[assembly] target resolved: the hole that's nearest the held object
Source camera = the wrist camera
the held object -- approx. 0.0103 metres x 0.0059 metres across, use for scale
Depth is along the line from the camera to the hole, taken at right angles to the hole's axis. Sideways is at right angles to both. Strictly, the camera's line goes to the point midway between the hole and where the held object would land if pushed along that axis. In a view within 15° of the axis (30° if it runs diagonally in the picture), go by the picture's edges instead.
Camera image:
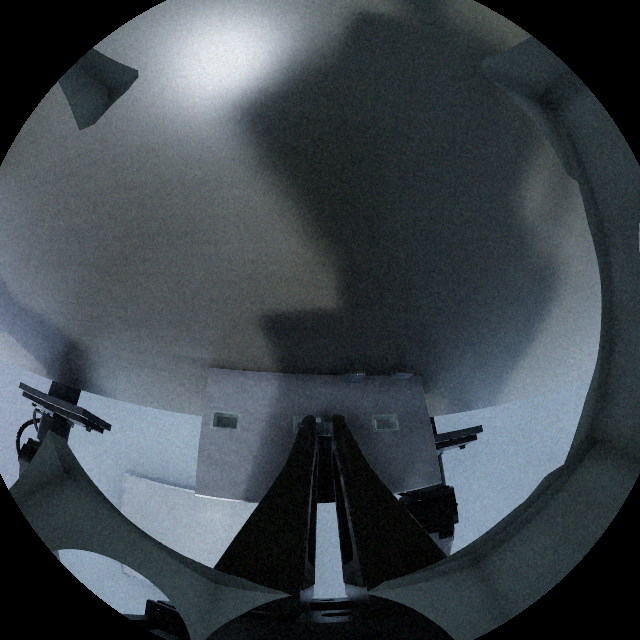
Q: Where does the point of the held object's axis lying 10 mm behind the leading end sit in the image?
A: (323, 429)
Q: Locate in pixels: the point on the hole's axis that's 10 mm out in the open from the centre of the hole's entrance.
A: (311, 419)
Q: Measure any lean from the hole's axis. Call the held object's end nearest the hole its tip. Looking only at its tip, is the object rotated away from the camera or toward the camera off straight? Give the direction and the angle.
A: Away from the camera, 16°
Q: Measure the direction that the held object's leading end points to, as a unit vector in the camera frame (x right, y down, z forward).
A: [0.00, 0.44, 0.90]
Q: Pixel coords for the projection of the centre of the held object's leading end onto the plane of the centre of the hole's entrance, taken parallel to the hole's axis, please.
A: (322, 431)
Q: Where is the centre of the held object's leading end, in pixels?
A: (323, 429)
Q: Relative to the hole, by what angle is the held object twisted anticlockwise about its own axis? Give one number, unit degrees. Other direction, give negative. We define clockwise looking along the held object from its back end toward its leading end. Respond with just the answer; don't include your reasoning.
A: -2
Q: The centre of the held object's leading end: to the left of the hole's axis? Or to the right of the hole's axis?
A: Right
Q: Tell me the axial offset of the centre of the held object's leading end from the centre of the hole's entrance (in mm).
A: 3.5
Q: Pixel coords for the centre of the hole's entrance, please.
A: (308, 425)
